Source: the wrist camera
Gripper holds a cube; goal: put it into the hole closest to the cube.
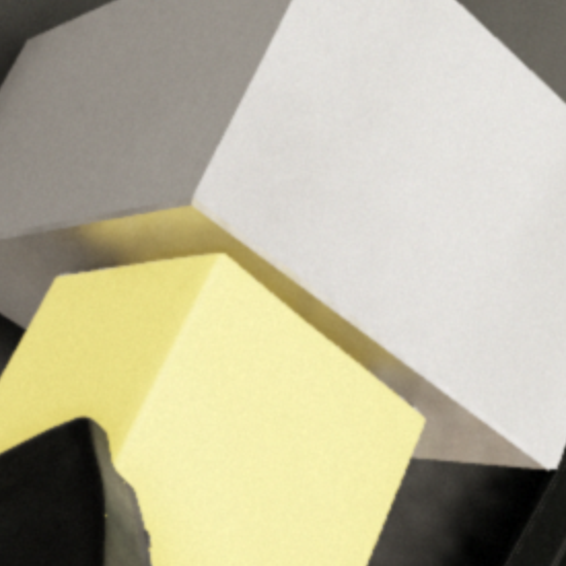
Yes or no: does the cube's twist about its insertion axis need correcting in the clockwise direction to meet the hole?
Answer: No
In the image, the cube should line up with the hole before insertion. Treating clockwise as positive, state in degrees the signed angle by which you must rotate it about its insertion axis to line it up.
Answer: -2.7°
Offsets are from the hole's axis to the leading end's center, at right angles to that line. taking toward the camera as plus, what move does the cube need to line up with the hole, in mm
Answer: -13.5 mm
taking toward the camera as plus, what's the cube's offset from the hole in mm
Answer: +13.5 mm
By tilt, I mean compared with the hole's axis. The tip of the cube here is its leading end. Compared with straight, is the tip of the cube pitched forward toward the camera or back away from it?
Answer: The tip is pitched back away from the camera.
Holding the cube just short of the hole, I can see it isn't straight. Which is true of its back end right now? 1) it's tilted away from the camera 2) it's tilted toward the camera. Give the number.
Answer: 2
